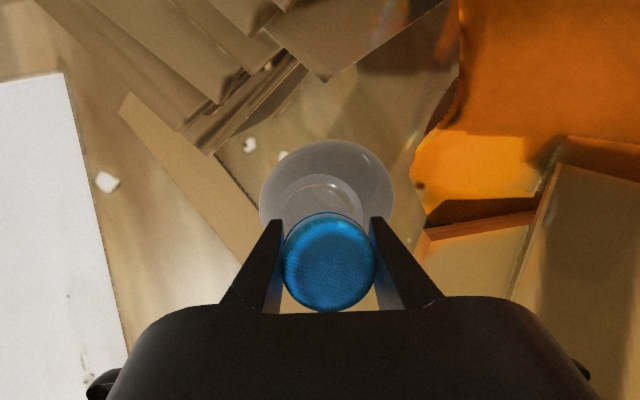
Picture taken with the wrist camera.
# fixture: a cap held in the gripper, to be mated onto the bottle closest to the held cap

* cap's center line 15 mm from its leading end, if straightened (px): (325, 270)
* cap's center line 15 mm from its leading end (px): (329, 265)
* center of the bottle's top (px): (314, 222)
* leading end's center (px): (327, 256)
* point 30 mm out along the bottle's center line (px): (308, 245)

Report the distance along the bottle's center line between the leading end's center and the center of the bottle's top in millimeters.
Hard to tell when looking along the axis: probably 0 to 10 mm. A side view would help.

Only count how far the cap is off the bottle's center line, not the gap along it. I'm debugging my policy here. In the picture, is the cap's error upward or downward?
Downward

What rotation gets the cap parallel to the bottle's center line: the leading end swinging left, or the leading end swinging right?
right

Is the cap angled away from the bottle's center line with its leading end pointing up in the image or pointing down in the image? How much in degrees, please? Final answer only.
down, 5.6°

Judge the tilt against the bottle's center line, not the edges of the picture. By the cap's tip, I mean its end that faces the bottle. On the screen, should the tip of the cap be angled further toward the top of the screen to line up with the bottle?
Yes
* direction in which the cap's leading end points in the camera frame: [-0.04, -0.07, 1.00]
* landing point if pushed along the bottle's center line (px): (327, 252)
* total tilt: 7.6°
